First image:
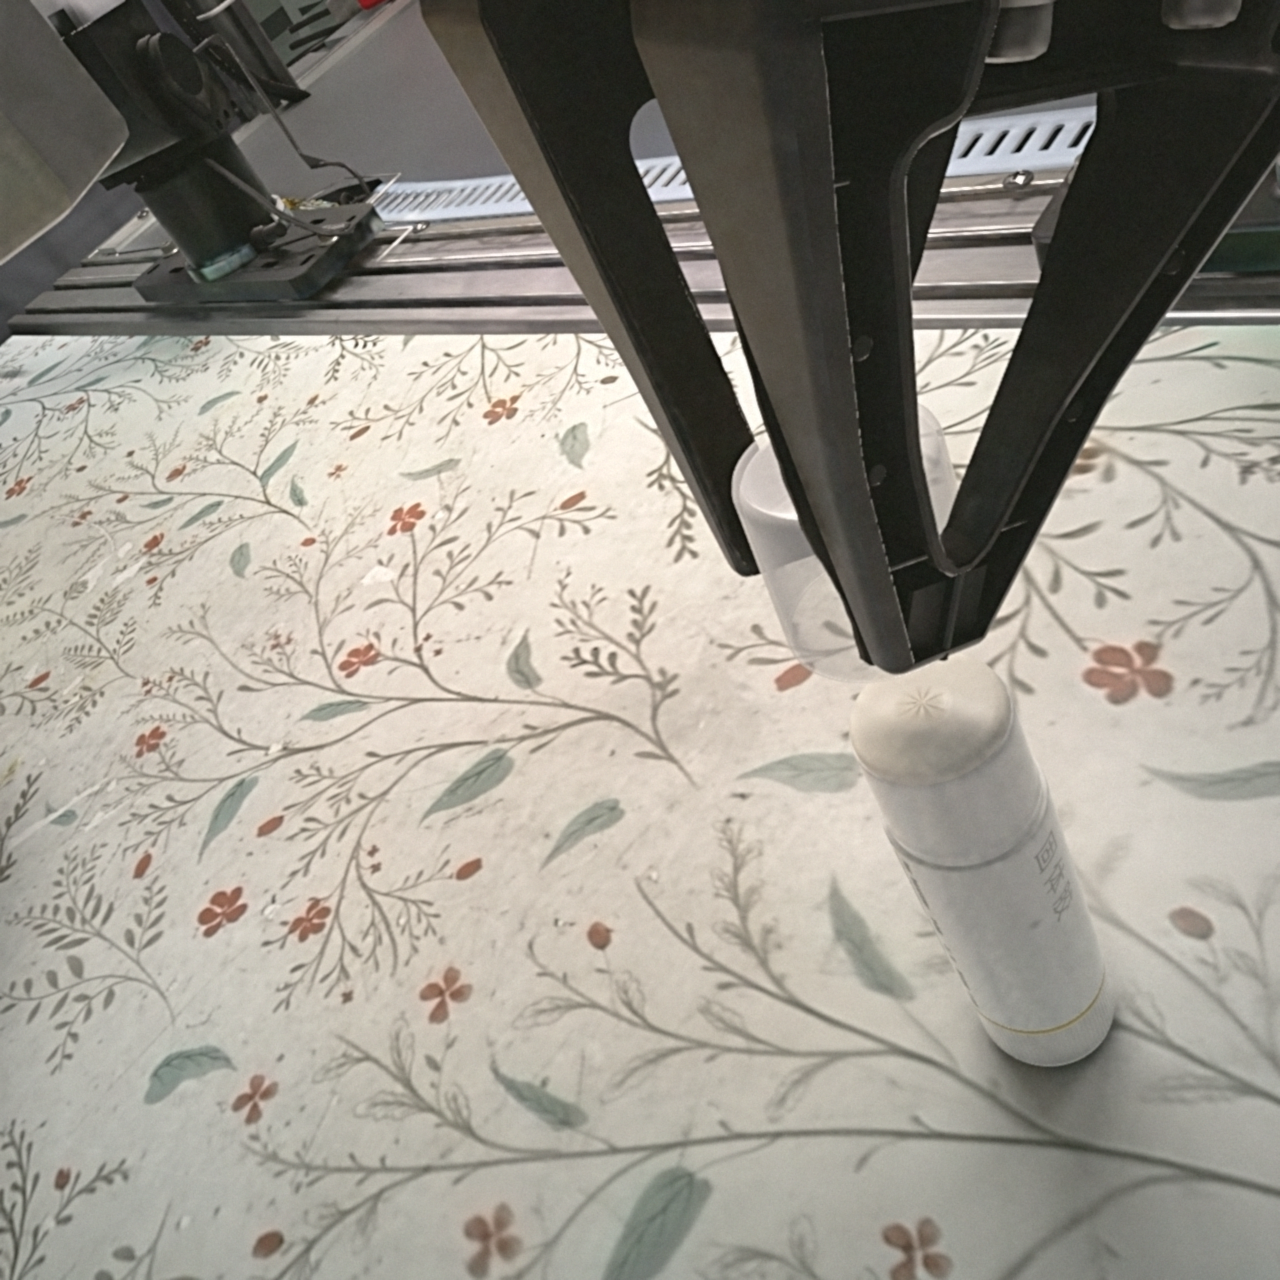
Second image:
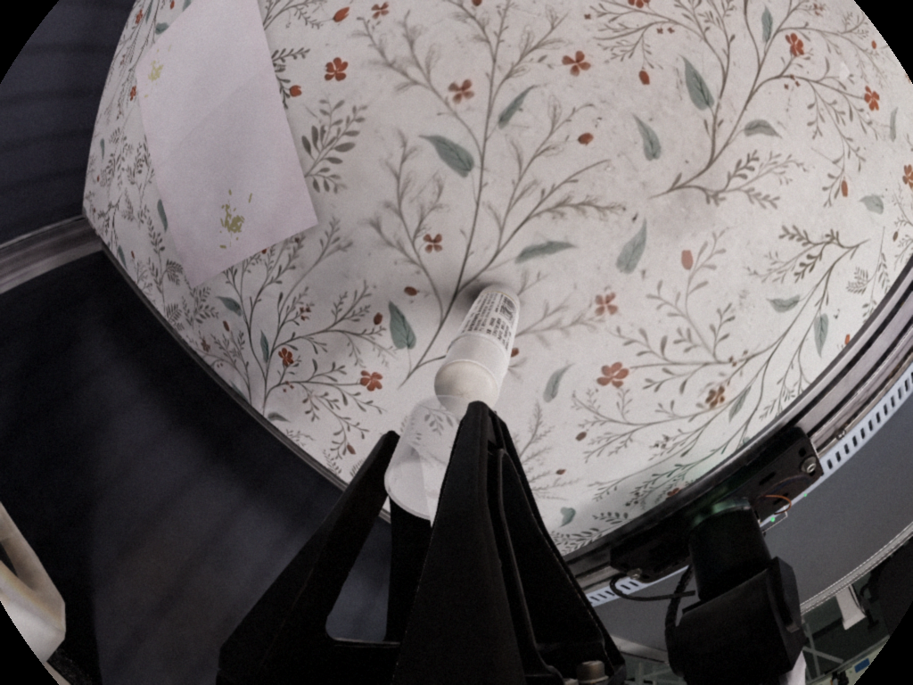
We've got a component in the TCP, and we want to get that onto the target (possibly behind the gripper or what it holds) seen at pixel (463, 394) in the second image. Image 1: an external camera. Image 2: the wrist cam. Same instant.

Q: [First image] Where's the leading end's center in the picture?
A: (883, 610)

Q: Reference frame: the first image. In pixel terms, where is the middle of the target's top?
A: (922, 702)

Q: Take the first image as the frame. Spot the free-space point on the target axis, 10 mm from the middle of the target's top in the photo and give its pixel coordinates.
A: (903, 656)

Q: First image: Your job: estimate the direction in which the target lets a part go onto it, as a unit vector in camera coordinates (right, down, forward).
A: [0.41, 0.65, 0.64]

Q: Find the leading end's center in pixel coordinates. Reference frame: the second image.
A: (450, 429)

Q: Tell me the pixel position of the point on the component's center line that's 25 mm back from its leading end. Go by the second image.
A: (431, 494)

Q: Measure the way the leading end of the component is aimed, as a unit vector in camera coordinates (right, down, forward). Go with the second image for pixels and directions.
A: [0.18, -0.48, 0.86]

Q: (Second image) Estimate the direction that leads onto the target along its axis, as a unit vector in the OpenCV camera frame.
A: [0.23, -0.43, 0.87]

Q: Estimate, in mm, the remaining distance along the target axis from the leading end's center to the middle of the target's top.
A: 19.1 mm

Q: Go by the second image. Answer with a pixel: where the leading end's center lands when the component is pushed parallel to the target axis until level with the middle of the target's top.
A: (464, 394)

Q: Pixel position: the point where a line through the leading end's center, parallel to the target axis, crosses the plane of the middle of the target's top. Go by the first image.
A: (921, 702)

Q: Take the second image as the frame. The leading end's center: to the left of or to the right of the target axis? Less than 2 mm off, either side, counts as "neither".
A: neither

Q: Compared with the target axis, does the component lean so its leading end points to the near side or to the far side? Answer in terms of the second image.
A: Near side

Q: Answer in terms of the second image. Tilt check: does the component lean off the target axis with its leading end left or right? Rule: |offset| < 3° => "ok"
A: Left

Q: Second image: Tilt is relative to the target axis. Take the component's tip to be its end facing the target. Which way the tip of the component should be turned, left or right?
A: It should be turned to the right.
